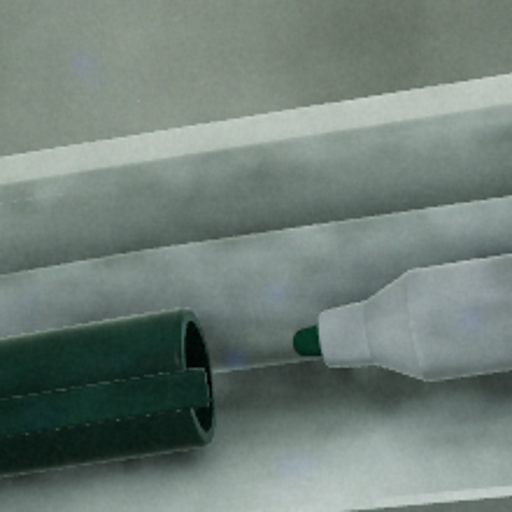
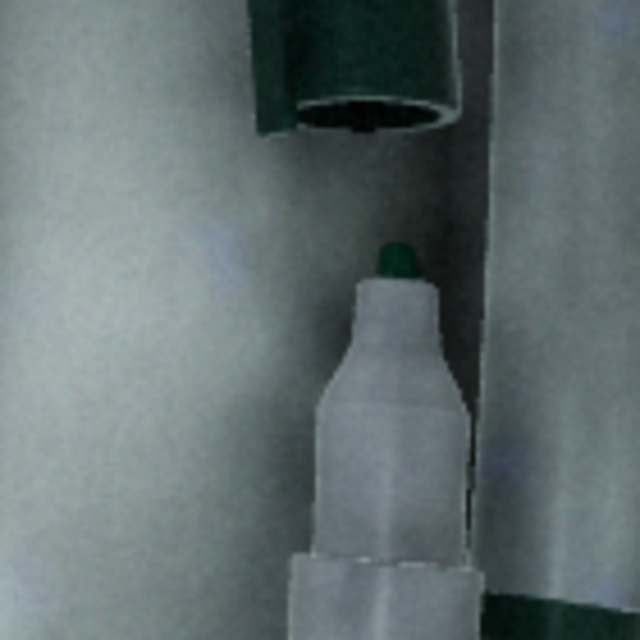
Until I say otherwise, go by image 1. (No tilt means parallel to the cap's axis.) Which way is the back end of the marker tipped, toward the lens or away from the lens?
Toward the lens

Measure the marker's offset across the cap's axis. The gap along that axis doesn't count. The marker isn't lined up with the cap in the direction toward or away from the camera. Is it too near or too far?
Too far

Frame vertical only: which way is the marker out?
Toward the top

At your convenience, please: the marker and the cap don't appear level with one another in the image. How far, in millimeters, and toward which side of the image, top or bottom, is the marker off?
Toward the top, 2.0 mm

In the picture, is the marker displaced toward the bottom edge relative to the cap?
No
